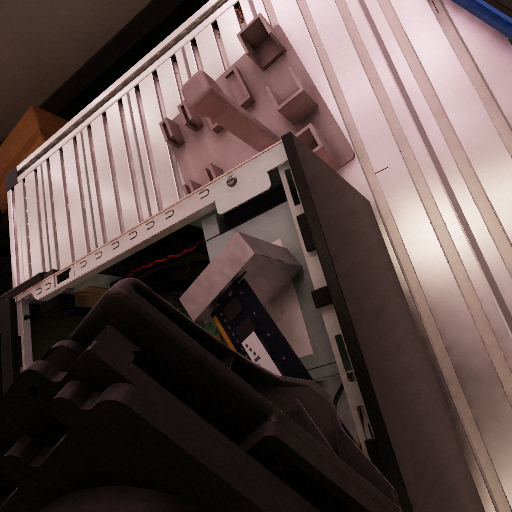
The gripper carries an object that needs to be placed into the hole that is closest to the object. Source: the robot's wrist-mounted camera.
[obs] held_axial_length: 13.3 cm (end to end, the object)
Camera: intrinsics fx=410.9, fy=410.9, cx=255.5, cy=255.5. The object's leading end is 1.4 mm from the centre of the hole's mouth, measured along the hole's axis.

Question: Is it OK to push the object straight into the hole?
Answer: No. Tilt the object's rear end 3 deg to the right and 3 deg away from the viewer, pivoting on its leading end. Shift the object 3 mm to the right and 2 mm toward the viewer. Then guide it straight in.

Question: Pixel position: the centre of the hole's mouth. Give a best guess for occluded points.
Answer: (228, 290)

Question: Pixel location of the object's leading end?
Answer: (226, 296)

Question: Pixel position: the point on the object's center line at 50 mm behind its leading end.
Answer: (273, 369)

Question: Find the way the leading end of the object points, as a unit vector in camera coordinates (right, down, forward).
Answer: [-0.50, -0.68, 0.53]

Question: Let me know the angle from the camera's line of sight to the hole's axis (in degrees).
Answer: 63 deg

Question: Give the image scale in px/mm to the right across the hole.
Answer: 1.8

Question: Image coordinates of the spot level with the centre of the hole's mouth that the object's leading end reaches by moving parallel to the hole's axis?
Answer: (225, 294)

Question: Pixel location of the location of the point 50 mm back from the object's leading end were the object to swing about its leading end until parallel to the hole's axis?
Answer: (277, 368)

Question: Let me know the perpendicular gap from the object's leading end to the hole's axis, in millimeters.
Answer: 4 mm
